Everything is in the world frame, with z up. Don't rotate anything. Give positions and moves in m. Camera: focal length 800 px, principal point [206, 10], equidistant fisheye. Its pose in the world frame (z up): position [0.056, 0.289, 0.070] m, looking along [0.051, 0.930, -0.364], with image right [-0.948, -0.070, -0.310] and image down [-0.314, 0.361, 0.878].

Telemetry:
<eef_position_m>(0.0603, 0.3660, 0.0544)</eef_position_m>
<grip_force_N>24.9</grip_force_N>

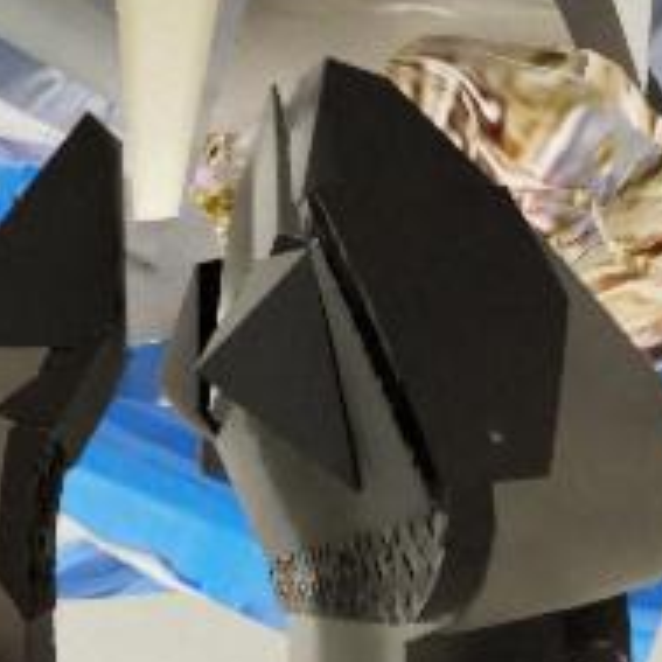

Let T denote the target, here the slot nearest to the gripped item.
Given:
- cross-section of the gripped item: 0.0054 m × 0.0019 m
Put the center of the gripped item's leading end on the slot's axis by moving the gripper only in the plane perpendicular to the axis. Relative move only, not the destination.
(0.0010, 0.0000, 0.0049)
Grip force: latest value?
24.9 N
